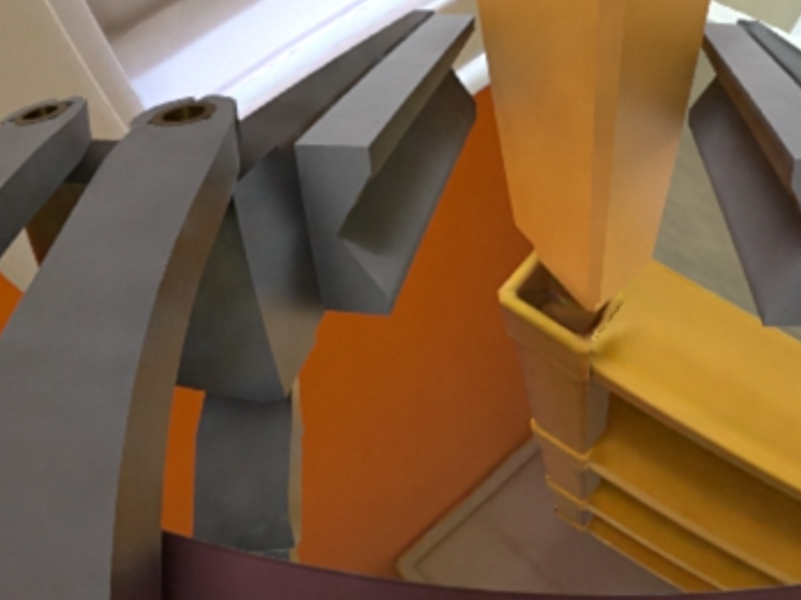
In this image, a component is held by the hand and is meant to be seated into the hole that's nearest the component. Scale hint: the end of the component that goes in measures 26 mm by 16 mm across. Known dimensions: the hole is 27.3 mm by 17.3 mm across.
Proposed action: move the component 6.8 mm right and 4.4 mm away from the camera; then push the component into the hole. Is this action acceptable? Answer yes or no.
No. That move goes the wrong way. Tilt the component's tail end 7 degrees away from the camera, pivoting on its leading end. Roll it 14 degrees counterclockwise, as seen from its tail end. Shift the component 6.8 mm left and 4.4 mm away from the camera. Then slide it straight in.
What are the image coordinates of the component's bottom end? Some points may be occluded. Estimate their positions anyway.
(581,265)
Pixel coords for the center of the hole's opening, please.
(560,297)
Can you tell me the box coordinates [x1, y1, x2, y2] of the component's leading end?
[532, 219, 632, 315]
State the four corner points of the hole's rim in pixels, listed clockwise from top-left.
(543,258), (609,299), (579,338), (512,294)
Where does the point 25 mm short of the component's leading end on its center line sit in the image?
(582,228)
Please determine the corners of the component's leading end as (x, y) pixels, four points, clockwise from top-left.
(532,251), (573,219), (632,280), (590,315)
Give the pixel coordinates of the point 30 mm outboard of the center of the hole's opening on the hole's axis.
(558,250)
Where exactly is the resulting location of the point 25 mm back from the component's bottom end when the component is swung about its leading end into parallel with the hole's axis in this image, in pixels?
(582,218)
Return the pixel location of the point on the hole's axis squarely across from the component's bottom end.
(558,253)
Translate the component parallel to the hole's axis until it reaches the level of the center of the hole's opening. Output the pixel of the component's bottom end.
(581,308)
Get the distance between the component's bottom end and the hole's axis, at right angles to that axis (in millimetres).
8.1 mm
